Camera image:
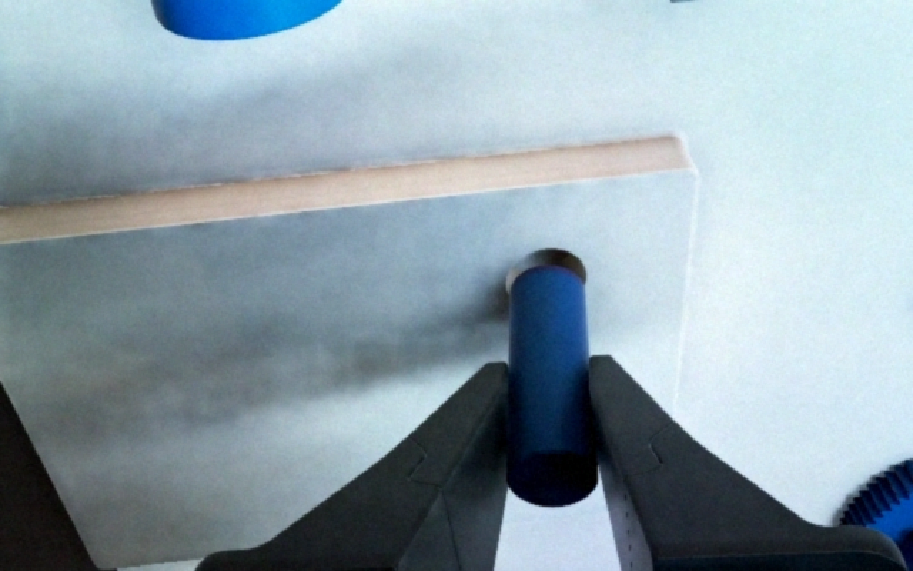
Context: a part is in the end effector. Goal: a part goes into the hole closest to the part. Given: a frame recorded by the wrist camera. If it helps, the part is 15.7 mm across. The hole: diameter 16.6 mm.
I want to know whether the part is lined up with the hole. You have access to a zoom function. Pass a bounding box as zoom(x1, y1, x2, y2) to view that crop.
zoom(410, 150, 820, 560)
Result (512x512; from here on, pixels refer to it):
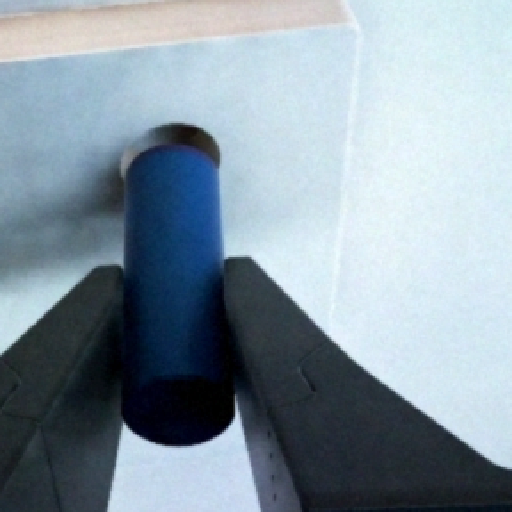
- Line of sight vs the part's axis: 41 degrees
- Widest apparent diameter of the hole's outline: 100 px
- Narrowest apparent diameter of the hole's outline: 75 px
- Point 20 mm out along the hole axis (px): [190, 244]

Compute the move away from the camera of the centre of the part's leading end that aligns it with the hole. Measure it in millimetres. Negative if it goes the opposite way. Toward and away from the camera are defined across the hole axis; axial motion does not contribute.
-0.4

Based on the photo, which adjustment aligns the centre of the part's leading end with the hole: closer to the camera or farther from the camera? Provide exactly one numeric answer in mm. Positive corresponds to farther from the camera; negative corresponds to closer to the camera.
-0.4
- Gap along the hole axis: 3.1 mm
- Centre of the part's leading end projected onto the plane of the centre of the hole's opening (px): [169, 166]

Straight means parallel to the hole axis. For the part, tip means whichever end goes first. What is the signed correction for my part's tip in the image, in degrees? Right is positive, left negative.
-8°

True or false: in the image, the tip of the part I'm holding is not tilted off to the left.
True
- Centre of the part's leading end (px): [172, 178]
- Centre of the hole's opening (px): [170, 164]
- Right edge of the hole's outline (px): [219, 151]
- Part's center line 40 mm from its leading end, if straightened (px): [216, 357]
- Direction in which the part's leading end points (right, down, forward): [0.05, -0.65, 0.75]
